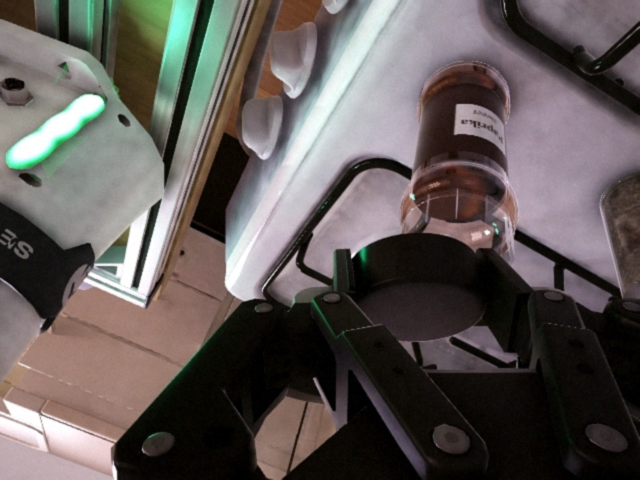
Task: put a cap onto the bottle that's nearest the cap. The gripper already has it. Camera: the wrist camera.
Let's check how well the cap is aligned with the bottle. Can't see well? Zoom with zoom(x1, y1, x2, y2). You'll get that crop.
zoom(270, 100, 640, 470)
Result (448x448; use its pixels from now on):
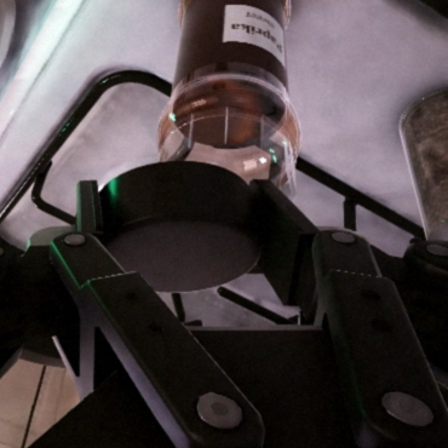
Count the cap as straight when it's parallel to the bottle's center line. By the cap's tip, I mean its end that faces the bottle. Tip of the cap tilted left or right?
Left
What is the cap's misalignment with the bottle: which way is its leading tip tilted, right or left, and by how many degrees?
Left, 10 degrees
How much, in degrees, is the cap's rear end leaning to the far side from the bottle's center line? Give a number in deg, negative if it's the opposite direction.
6
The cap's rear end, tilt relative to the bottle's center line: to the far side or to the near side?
Far side
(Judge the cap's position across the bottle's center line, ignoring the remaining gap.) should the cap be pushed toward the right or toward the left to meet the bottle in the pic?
toward the right
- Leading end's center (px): x=171, y=207
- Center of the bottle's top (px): x=223, y=189
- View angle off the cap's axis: 58°
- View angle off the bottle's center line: 49°
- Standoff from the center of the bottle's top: 0.011 m
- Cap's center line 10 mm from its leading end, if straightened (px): x=168, y=232
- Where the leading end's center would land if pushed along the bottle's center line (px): x=174, y=182
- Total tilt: 12°
